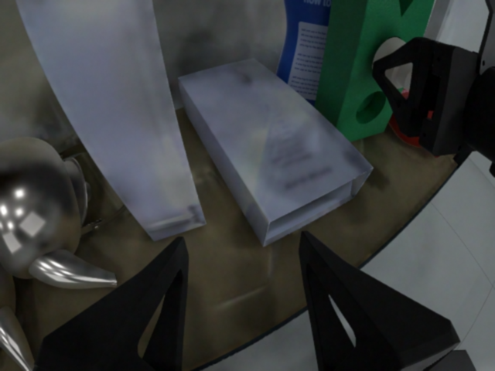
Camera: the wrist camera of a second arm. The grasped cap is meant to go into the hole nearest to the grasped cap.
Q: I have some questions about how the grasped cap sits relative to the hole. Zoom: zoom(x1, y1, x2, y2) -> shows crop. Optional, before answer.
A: zoom(330, 0, 430, 100)
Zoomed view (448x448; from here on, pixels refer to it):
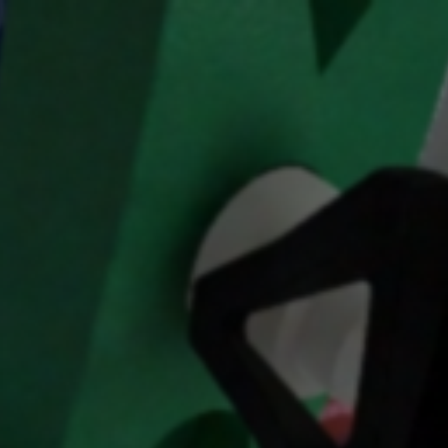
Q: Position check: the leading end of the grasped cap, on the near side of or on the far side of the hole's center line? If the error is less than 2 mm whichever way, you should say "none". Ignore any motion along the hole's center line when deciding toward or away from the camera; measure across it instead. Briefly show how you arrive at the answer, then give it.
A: Leading end at (264, 264), hole at (265, 257)
Gap along the axis ≈ 6.7 mm
Pushed straight in, it lands at (243, 248)
Its miss has a component of 23.6 px to the near side
Scale that way ≈ 2.62 px/mm
Offset = 23.6 / 2.62 = 9.0 mm
Answer: near side
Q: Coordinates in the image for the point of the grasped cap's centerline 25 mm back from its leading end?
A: (346, 327)
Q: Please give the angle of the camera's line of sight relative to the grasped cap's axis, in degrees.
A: 56 degrees
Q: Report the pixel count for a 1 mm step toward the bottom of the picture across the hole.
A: 4.2
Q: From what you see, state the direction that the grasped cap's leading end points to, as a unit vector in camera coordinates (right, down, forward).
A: [-0.34, -0.77, 0.53]
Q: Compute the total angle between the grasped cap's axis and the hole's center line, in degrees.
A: 1 degree
